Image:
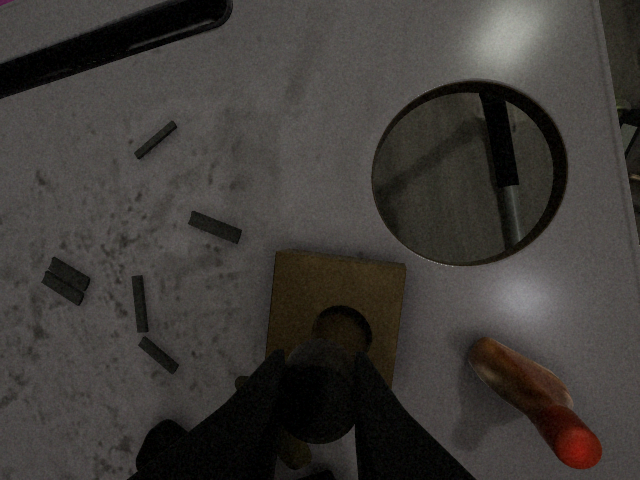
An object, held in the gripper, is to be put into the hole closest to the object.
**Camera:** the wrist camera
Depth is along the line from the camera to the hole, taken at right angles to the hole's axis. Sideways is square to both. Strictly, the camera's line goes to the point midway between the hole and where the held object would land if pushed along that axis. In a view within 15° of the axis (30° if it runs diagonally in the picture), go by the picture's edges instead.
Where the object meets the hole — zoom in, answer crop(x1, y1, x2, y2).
crop(240, 260, 410, 430)
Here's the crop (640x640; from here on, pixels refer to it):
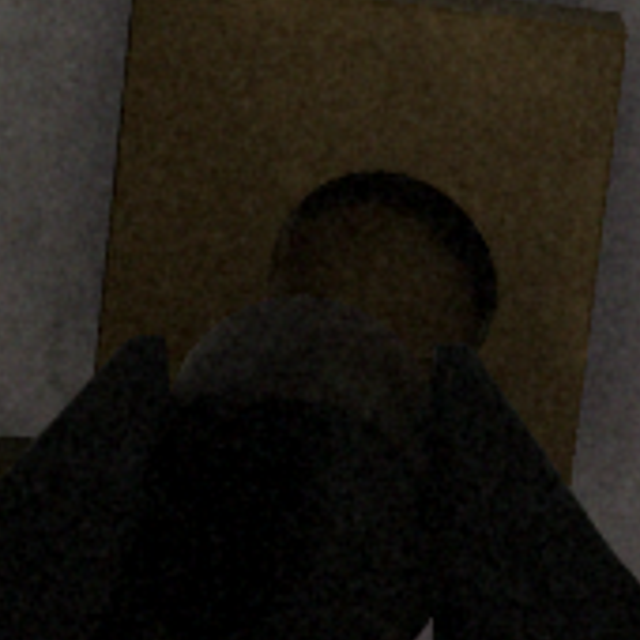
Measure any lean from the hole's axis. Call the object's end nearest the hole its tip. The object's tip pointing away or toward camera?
away
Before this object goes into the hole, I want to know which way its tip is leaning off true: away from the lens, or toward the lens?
Away from the lens
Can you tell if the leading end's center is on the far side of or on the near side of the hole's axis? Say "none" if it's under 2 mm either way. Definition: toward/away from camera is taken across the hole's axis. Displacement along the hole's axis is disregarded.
Far side
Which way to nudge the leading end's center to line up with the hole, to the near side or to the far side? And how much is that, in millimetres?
3.3 mm to the near side
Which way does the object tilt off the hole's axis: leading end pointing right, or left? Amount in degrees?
9° left
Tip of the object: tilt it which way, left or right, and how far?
9° to the right
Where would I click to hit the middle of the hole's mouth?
(380, 285)
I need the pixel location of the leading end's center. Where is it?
(301, 427)
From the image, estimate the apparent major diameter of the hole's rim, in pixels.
236
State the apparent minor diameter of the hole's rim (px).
219
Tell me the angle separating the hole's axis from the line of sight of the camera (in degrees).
20
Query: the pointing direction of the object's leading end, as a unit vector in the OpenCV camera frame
[0.04, -0.02, 1.00]
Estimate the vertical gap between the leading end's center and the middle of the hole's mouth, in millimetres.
32.4
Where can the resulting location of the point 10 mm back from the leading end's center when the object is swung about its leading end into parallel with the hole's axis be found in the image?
(276, 479)
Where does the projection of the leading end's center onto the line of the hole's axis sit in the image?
(326, 401)
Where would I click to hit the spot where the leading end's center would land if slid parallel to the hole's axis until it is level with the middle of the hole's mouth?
(360, 306)
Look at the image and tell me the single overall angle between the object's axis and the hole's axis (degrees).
10
